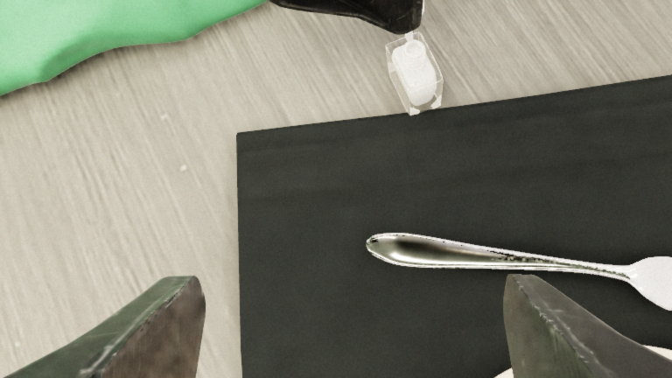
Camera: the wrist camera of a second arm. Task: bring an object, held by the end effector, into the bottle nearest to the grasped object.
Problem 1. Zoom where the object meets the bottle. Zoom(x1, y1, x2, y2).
zoom(350, 0, 450, 100)
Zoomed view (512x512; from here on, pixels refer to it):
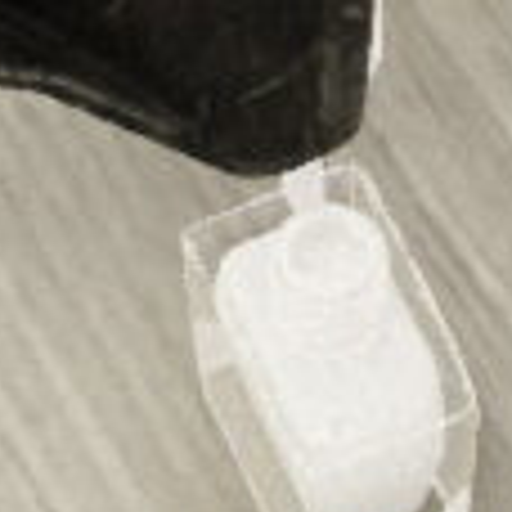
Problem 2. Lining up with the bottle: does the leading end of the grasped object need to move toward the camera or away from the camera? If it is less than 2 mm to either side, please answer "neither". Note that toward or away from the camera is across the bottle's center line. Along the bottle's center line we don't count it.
neither
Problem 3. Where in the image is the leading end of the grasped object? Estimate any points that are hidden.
(305, 208)
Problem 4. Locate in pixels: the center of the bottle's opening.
(326, 247)
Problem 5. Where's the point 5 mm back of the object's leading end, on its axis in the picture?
(303, 180)
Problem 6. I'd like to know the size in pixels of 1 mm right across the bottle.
10.3
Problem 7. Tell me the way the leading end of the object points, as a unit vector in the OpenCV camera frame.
[0.13, 0.35, 0.93]
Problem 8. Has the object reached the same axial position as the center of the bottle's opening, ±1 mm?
no
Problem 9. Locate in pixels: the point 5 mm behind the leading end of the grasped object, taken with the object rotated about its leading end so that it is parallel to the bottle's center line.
(304, 180)
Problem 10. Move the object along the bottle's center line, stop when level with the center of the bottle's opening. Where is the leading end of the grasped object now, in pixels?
(306, 247)
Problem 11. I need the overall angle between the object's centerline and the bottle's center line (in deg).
1.6°
